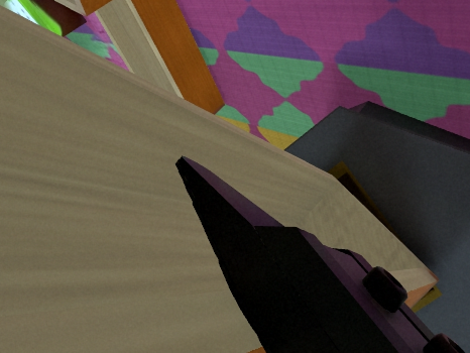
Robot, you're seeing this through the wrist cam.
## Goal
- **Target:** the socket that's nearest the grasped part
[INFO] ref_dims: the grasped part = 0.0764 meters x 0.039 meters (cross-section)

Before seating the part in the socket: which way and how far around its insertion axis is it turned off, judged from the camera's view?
counterclockwise 10.4°
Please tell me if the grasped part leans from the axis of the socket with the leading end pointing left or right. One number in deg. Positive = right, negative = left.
2.5
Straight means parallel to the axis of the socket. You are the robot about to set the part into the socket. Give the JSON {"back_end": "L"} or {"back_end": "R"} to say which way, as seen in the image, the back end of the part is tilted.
{"back_end": "L"}
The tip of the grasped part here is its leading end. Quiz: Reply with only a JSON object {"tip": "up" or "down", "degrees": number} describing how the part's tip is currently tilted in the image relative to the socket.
{"tip": "down", "degrees": 2.9}
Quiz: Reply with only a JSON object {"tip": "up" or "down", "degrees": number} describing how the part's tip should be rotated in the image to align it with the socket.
{"tip": "up", "degrees": 2.9}
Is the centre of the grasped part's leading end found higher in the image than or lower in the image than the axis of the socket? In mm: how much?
lower, 1.7 mm
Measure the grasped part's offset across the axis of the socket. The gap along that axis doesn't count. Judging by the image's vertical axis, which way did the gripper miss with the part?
Down
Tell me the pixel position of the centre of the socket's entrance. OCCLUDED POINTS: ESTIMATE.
(355, 245)
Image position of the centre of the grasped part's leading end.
(357, 248)
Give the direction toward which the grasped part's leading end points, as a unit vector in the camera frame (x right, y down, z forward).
[0.47, 0.29, 0.84]
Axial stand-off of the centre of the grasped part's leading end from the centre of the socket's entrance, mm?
Hard to tell from nearly end-on: roughly 0 to 18 mm. A side view would settle it.
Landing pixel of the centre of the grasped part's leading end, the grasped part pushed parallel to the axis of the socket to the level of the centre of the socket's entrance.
(358, 248)
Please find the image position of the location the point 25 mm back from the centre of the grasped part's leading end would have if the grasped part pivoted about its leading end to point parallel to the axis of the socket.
(345, 250)
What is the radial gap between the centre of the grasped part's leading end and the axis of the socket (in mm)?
2.2 mm
